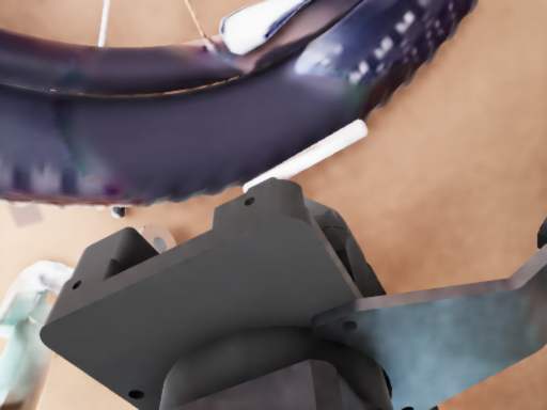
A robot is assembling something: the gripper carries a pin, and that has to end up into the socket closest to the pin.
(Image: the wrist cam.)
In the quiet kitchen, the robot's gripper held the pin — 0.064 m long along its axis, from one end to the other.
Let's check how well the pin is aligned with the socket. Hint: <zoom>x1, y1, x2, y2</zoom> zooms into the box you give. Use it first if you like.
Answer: <zoom>120, 110, 330, 320</zoom>
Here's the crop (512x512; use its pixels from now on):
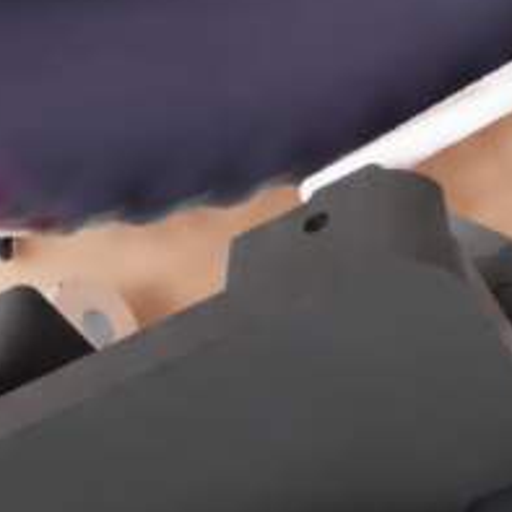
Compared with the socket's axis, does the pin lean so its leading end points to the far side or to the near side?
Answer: Far side
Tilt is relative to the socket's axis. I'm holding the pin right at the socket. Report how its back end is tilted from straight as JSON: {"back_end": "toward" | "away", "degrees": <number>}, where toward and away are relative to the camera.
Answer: {"back_end": "toward", "degrees": 3}
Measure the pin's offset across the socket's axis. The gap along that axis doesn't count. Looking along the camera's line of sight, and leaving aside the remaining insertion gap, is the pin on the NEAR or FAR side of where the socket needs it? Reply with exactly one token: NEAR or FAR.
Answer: NEAR
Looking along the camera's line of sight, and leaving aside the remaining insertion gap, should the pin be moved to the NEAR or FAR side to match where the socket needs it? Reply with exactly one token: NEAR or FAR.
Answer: FAR
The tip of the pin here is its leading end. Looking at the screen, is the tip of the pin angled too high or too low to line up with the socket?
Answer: Too high
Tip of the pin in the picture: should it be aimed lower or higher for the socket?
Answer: lower
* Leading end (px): (309,199)
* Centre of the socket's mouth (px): (98,327)
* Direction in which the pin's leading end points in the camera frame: [-0.78, 0.40, 0.48]
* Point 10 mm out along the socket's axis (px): (127,309)
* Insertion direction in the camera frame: [-0.78, 0.44, 0.44]
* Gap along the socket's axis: 66 mm
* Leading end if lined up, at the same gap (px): (316,196)
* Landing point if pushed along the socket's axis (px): (90,332)
